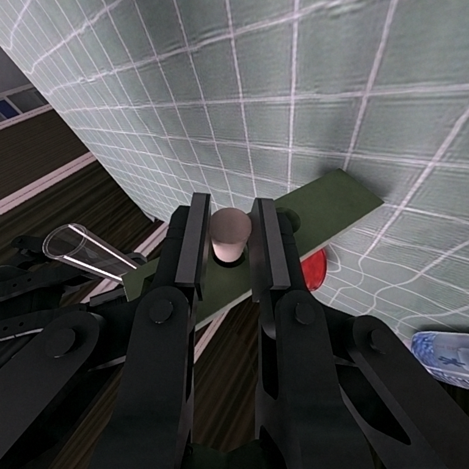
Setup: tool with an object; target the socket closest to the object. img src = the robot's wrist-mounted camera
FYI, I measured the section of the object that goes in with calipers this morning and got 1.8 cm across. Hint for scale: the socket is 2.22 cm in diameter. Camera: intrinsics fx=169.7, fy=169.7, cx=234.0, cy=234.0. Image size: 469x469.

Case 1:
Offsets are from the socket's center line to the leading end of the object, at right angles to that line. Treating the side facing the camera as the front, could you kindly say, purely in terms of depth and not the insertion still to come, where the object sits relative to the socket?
In front of it
